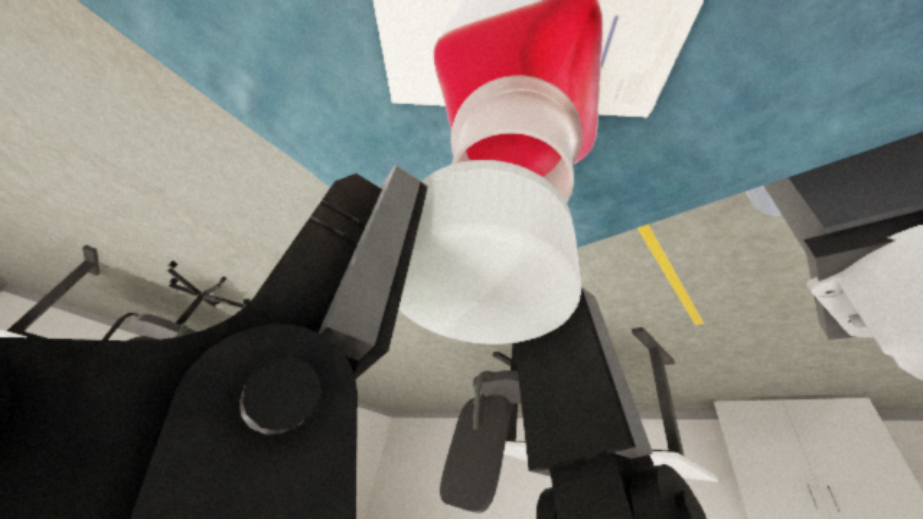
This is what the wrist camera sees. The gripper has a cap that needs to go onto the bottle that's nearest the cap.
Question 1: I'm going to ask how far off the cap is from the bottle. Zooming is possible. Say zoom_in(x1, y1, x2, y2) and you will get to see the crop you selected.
zoom_in(280, 50, 610, 380)
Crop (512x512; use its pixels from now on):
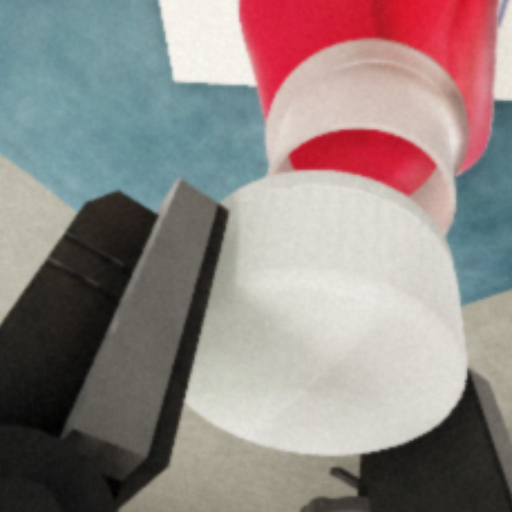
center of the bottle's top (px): (355, 212)
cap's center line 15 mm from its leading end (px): (309, 362)
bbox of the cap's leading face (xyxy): [191, 168, 452, 363]
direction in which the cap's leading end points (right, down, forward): [0.13, -0.75, 0.64]
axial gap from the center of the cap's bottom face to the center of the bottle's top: 18.6 mm
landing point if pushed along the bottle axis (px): (330, 209)
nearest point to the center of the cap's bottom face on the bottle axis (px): (345, 290)
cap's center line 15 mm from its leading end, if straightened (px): (304, 366)

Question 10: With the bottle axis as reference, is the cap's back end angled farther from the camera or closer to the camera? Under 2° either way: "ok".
closer

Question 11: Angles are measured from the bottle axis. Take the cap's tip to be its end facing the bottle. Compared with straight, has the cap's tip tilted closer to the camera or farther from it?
Farther from the camera.
